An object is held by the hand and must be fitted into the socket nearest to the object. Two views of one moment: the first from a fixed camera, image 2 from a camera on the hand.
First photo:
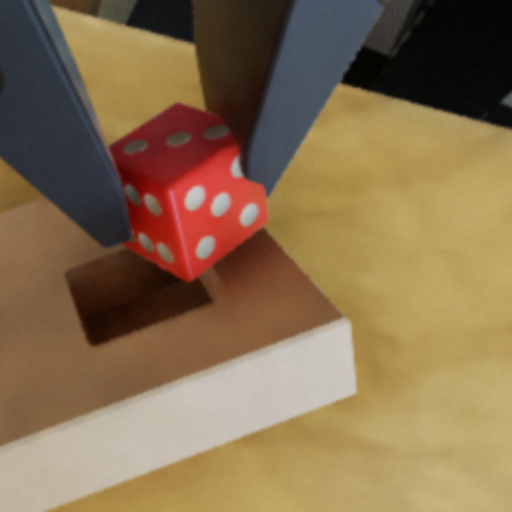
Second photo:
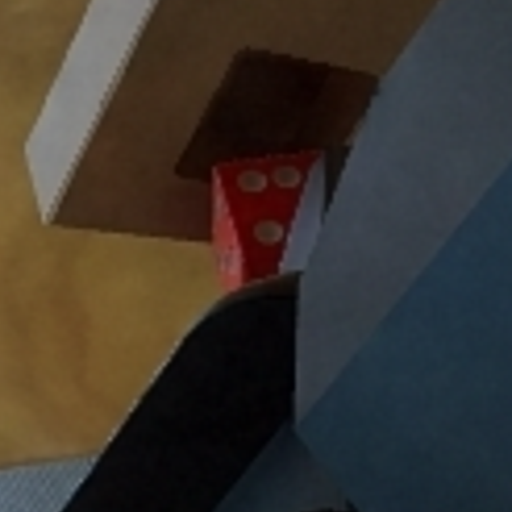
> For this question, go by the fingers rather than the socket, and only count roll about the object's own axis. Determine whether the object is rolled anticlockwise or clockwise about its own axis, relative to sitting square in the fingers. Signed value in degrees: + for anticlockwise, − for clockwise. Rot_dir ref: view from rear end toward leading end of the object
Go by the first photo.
28.8

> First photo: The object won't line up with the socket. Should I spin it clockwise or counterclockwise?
Spin it 23.9° clockwise.

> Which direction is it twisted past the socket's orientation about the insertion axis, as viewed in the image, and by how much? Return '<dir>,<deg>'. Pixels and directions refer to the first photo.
counterclockwise,23.9

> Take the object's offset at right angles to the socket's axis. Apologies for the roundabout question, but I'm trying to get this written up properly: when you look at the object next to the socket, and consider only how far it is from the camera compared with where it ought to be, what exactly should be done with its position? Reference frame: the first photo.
Move it closer to the camera

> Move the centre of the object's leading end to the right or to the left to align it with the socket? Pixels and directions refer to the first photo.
Left

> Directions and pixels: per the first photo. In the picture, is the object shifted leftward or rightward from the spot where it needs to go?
It's shifted rightward.

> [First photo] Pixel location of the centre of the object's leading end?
x=192, y=233

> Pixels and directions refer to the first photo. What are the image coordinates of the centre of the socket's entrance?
x=141, y=282

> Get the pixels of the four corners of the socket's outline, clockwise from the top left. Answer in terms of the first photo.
x=59, y=272, x=185, y=226, x=235, y=294, x=90, y=347

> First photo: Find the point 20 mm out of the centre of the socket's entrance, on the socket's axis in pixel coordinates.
x=105, y=150

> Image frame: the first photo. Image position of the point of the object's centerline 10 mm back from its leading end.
x=180, y=171

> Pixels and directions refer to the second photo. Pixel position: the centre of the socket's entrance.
x=277, y=126

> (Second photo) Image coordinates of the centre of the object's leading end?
x=277, y=202

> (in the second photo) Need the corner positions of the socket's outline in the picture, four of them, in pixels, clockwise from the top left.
x=239, y=46, x=388, y=72, x=311, y=198, x=168, y=179

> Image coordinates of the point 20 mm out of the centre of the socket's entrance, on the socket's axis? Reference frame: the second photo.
x=331, y=266

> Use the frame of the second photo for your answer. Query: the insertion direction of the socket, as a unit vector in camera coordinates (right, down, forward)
[-0.27, -0.75, 0.61]

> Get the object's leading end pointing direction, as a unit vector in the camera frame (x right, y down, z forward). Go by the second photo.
[-0.24, -0.74, 0.63]

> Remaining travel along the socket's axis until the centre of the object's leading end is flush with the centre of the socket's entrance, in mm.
2.0 mm

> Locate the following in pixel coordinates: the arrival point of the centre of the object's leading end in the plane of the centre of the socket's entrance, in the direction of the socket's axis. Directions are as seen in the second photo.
x=272, y=190

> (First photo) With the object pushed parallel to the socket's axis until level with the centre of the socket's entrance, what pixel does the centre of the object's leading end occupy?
x=195, y=245
